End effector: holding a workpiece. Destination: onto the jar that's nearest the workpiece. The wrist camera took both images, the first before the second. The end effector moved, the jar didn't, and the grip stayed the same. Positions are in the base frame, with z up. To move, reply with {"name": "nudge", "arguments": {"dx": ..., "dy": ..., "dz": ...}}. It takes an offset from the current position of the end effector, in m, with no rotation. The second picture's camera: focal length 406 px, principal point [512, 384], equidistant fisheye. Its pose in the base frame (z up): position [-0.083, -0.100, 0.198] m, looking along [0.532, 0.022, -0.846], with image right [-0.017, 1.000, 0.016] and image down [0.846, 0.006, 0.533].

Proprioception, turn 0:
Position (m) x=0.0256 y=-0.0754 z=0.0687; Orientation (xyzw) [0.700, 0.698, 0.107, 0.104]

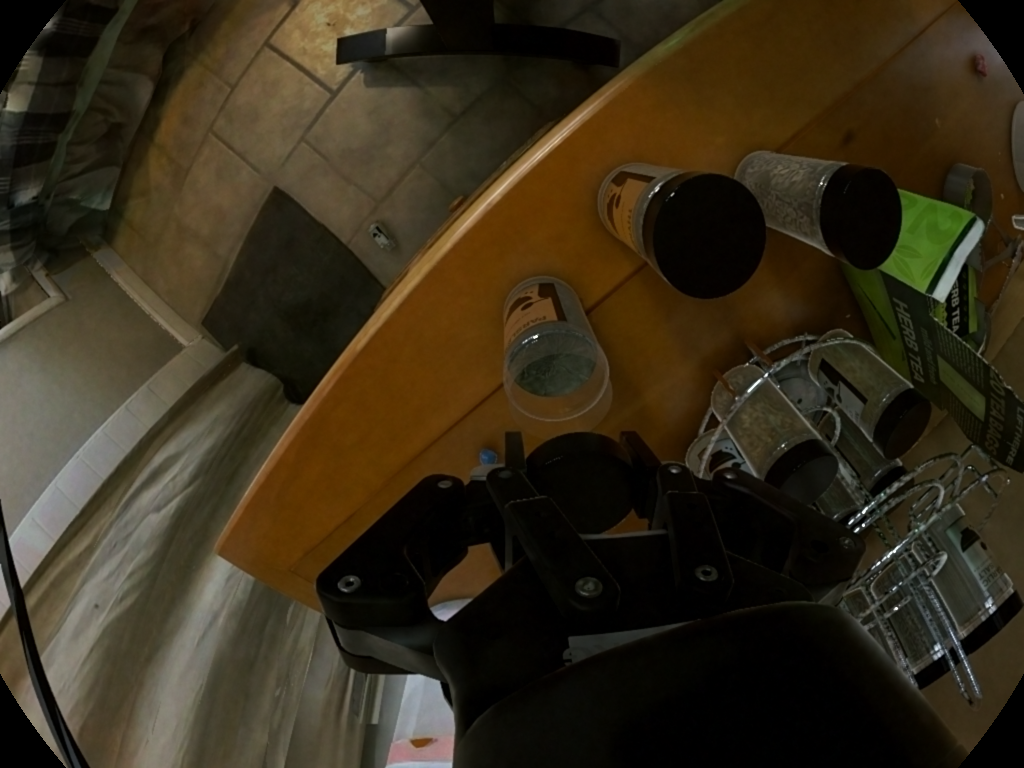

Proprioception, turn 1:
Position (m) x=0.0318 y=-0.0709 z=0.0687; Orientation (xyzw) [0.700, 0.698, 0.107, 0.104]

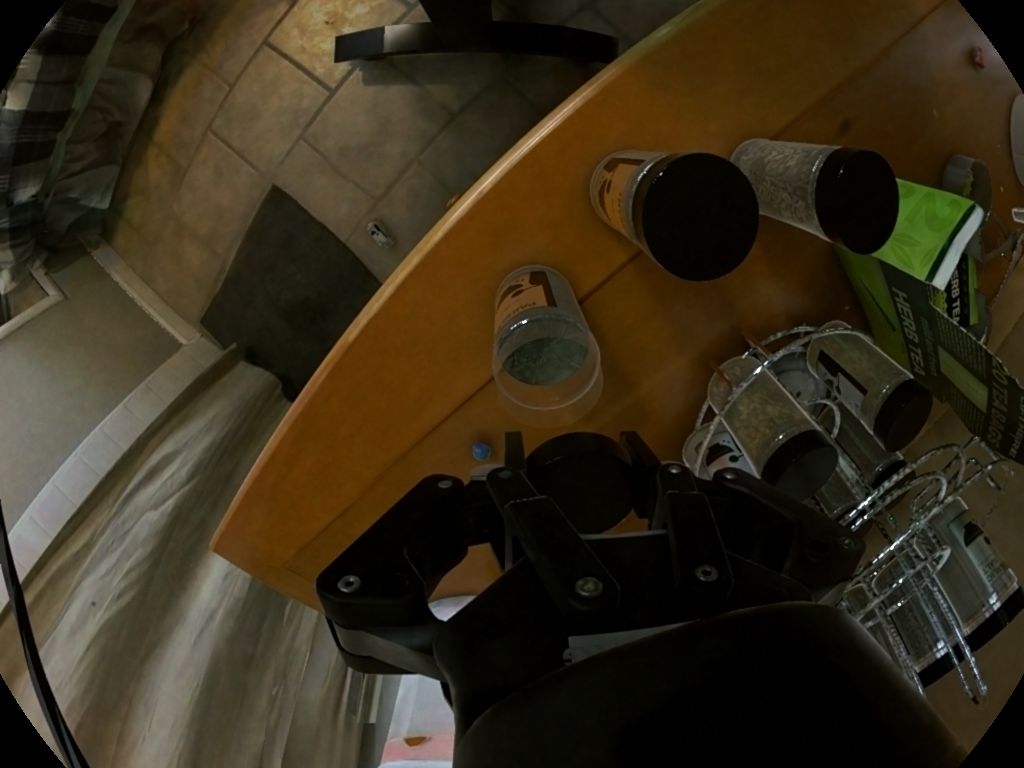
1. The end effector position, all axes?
x=0.0318 y=-0.0709 z=0.0687

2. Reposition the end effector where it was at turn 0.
{"name": "nudge", "arguments": {"dx": -0.0062, "dy": -0.0045, "dz": 0.0000}}
